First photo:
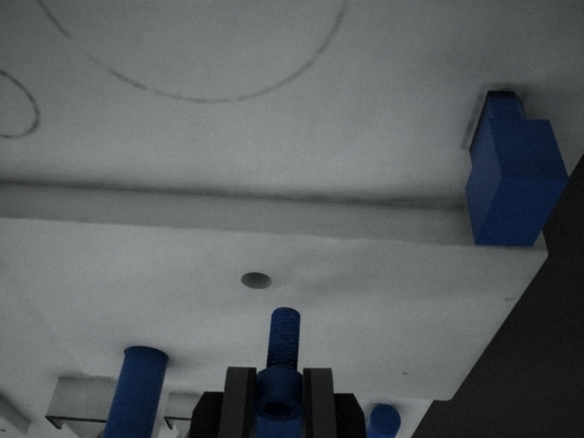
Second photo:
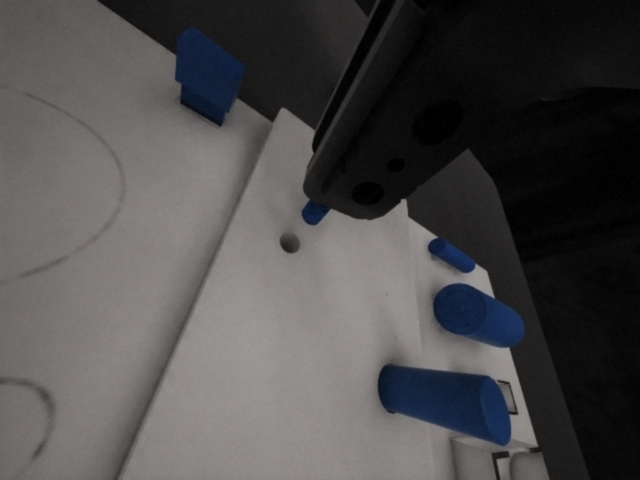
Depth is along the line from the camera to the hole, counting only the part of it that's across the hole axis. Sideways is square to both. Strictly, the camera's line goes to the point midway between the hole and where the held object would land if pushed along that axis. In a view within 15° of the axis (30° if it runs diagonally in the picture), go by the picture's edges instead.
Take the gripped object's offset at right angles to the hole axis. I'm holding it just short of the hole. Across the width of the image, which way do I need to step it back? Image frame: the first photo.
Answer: To the left.
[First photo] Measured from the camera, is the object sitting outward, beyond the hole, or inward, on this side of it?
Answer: Outward
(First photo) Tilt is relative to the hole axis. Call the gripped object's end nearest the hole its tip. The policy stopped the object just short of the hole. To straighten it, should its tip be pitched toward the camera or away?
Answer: Its tip should be pitched toward the camera.
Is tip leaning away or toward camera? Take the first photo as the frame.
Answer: away
